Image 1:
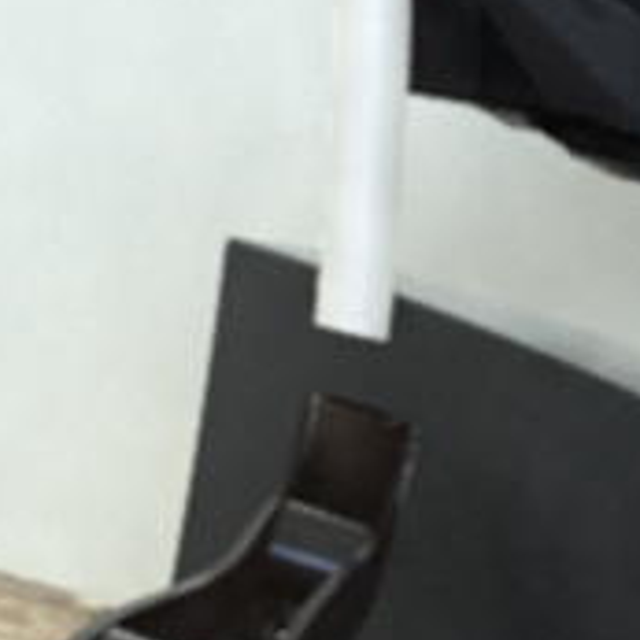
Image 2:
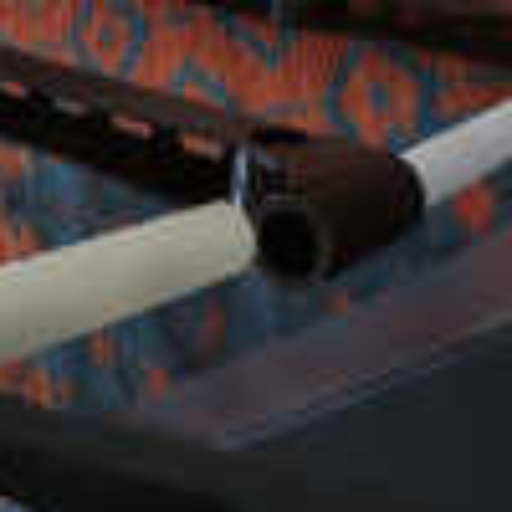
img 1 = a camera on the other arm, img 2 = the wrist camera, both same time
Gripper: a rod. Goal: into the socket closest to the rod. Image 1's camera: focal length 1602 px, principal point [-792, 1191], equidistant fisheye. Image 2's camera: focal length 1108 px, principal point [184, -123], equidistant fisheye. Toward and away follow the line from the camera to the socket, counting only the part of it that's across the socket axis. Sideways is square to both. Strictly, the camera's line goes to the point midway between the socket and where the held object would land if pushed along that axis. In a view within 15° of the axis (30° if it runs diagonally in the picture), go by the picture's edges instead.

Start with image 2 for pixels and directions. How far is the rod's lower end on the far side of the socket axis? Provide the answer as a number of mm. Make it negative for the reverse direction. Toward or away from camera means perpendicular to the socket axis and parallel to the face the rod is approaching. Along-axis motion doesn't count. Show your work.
Image 2: leading end at [224, 237], socket at [289, 244]
Image 1: leading end at [351, 331], socket at [363, 410]
Let g be the gap along the axis, d the offset away from image 2's camera, and s the offset downward in image 2
s ≈ -6.1 mm
In image 2 it looks 9.8 mm out along the axis: 0.64 g + 0.77 d + 0.02 s = 9.8
In image 1 it looks 13.4 mm out along the axis: 0.99 g - 0.1 d + 0.06 s = 13.4
Solving: g = 14.0 mm, d = 1.2 mm
So: +1.2
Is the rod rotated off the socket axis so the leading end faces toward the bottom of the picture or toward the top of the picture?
down
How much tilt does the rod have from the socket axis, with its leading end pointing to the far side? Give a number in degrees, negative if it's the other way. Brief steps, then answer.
Leading end at [224, 237]
50 mm back along its center line: [13, 310]
If it were straight, that would be at [7, 324]
The difference has a component of 10.4 px to the near side
At about 3.98 px/mm, that's 10.4 / 3.98 = 2.6 mm
Its back end leans asin(2.6 / 50) = 3° that way, so its leading end points to the far side
So: +3
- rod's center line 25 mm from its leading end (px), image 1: [363, 195]
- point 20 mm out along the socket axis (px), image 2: [221, 276]
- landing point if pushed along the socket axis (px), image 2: [271, 217]
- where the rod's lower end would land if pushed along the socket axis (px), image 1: [338, 405]
